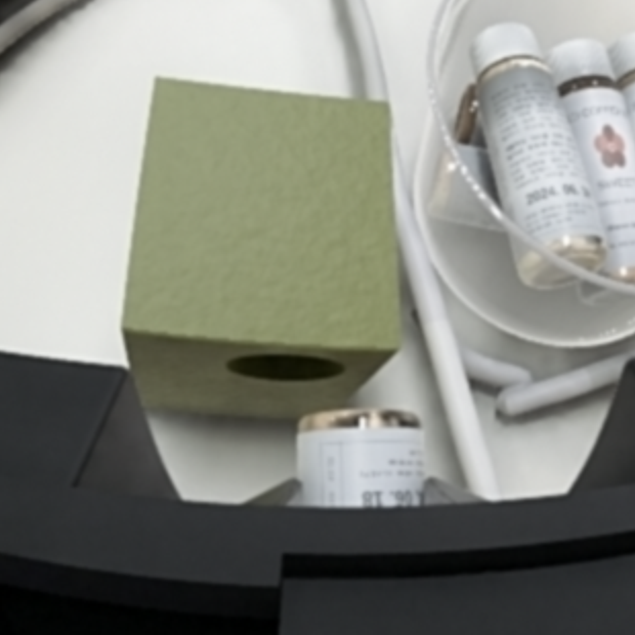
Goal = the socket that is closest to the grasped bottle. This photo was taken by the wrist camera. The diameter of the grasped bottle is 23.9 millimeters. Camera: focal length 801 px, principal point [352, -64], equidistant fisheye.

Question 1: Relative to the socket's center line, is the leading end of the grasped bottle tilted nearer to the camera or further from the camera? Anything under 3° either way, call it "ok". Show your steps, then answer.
If it were straight, the grasped bottle would be seen about 80° from end-on
It's seen about 82° from end-on
Its rear end leans 82 - 80 = 2° further from the camera, so its leading end points nearer to the camera
Answer: ok
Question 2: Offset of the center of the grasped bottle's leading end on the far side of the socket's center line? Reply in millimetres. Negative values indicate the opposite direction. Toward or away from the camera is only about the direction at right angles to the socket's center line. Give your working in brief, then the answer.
Leading end at [359, 416], socket at [285, 368]
Gap along the axis ≈ 11.3 mm
Pushed straight in, it lands at [358, 362]
Its miss has a component of 6.8 px nearer to the camera
Scale that way ≈ 1.12 px/mm
Offset = 6.8 / 1.12 = 6.1 mm
Answer: -6.1
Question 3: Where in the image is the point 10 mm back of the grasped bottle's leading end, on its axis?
[361, 465]
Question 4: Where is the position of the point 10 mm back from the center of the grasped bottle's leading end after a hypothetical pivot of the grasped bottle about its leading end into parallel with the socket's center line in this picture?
[360, 465]
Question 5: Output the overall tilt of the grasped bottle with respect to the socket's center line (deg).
2
